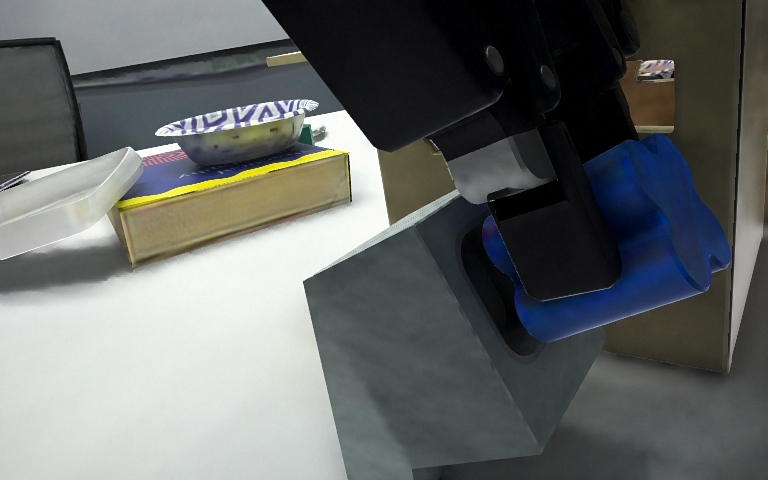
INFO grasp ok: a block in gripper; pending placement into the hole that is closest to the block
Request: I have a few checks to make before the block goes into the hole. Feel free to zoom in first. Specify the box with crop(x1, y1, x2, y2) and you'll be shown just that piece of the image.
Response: crop(380, 90, 750, 460)
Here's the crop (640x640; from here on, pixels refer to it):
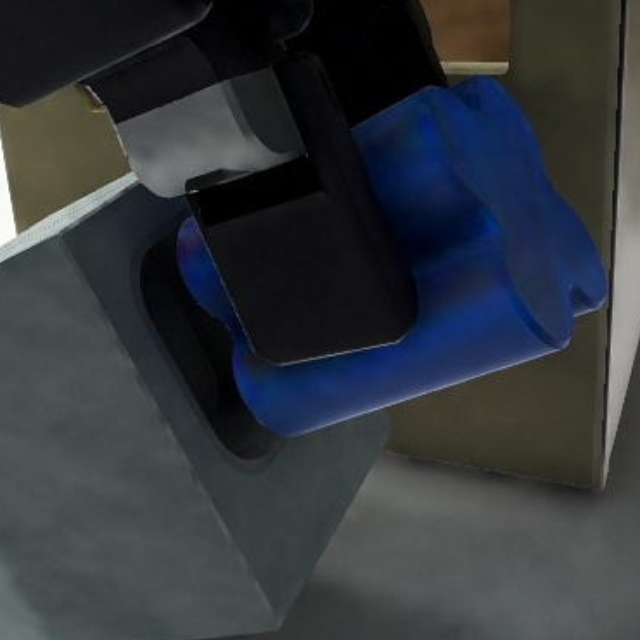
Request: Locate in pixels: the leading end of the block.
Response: (269, 308)
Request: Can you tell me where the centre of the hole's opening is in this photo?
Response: (234, 323)
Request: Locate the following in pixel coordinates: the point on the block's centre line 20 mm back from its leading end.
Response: (385, 258)
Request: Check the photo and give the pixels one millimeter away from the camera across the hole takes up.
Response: 3.4
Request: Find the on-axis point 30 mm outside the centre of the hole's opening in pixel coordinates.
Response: (411, 259)
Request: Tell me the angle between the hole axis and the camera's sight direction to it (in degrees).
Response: 58
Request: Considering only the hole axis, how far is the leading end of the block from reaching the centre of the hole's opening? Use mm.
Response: 6.7 mm
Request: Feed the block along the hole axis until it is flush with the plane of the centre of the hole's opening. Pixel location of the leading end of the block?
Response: (233, 321)
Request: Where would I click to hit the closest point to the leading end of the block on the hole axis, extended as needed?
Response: (270, 310)
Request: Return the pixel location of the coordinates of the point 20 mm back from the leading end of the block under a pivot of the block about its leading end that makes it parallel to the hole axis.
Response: (388, 265)
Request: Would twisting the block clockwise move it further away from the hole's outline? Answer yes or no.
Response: Yes
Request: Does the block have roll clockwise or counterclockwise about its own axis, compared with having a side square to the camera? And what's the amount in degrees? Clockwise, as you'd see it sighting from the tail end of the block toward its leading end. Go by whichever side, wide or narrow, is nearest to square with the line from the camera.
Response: 3° counterclockwise
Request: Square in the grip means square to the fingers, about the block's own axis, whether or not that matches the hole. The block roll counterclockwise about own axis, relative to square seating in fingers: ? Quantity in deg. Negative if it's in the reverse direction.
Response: -7
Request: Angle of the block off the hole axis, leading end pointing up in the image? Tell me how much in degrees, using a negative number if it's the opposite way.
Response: -3
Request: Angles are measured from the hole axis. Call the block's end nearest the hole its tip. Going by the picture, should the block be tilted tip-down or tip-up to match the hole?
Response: tip-up
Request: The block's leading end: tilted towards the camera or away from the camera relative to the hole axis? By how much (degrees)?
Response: 1° away
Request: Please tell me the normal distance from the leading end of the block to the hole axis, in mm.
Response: 0.3
